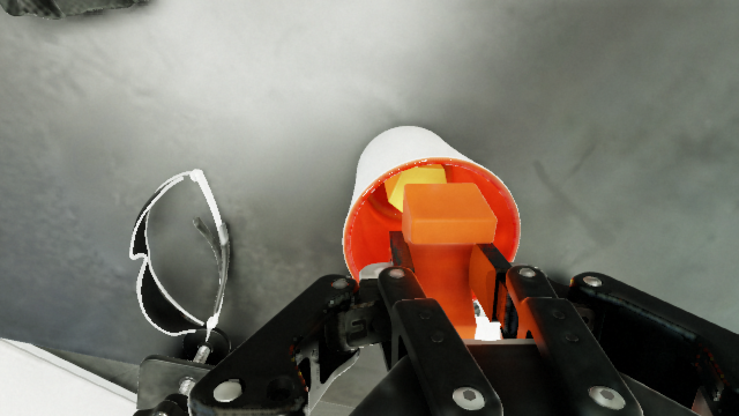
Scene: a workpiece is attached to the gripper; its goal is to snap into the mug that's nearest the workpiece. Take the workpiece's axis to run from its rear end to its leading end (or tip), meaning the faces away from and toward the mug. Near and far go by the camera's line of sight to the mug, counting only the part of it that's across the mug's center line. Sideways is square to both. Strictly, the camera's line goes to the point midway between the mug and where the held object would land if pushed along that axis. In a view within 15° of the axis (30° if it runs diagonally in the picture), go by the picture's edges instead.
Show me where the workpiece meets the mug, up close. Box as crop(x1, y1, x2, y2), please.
crop(230, 0, 610, 380)
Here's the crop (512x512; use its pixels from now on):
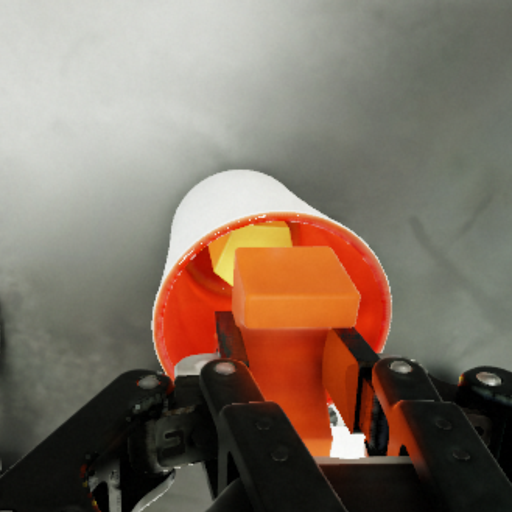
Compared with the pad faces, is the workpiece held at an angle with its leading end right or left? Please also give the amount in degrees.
Left, 0.3 degrees
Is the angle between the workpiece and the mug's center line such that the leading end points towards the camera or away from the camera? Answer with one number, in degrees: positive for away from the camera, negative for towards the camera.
-5.0
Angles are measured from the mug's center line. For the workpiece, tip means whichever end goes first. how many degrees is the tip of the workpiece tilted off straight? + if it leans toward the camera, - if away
+5.0°
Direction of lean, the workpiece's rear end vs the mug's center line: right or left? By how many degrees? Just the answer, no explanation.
Left, 2.7 degrees
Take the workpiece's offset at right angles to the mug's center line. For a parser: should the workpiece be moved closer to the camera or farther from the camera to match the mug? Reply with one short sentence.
It should be moved farther from the camera.
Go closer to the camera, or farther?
Farther.
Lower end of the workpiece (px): [274, 328]
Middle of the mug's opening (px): [273, 328]
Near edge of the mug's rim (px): [234, 229]
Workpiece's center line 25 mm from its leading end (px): [289, 377]
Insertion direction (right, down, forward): [-0.04, -0.40, 0.92]
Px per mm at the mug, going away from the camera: 2.3
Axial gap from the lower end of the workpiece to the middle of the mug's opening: 20 mm
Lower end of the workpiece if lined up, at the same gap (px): [284, 356]
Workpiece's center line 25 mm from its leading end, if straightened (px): [291, 370]
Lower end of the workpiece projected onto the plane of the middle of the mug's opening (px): [264, 302]
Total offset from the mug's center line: 12 mm
